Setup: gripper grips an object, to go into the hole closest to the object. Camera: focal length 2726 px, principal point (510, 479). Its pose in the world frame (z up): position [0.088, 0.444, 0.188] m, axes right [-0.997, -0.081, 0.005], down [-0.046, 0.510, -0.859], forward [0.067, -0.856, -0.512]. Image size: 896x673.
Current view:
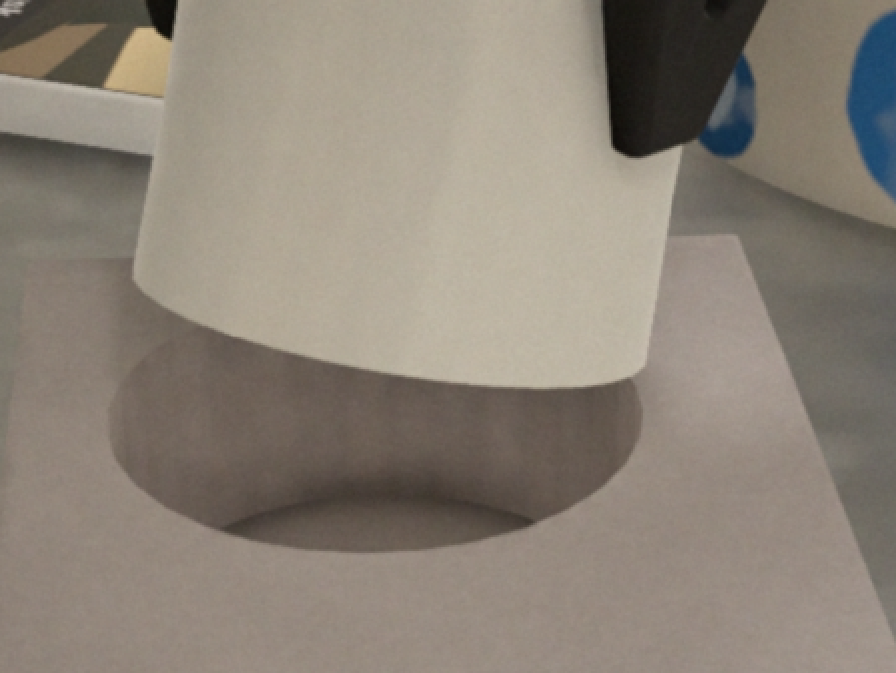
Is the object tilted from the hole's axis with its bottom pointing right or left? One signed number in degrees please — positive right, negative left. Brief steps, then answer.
Bottom at (390, 313)
30 mm back along its center line: (437, 45)
If it were straight, that would be at (385, 59)
The difference has a component of 52.7 px right
At about 9.38 px/mm, that's 52.7 / 9.38 = 5.6 mm
Its top leans asin(5.6 / 30) = 11° that way, so its bottom points left
Final answer: -11
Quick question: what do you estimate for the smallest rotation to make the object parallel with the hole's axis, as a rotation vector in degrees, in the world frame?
[-16, 9, 0]
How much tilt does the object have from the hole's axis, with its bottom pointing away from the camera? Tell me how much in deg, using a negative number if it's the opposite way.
-15
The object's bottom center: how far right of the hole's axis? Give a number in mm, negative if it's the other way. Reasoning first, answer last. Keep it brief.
Bottom at (390, 313), hole at (375, 410)
Gap along the axis ≈ 9.7 mm
Pushed straight in, it lands at (392, 390)
Its miss has a component of 17.5 px right
Scale that way ≈ 8.94 px/mm
Offset = 17.5 / 8.94 = 2.0 mm
Final answer: 2.0
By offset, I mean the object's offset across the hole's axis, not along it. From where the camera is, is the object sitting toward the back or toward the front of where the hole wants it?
back
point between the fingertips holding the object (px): (420, 91)
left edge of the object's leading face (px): (132, 270)
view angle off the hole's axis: 61°
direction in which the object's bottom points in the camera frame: [-0.18, 0.95, 0.26]
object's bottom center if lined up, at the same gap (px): (373, 332)
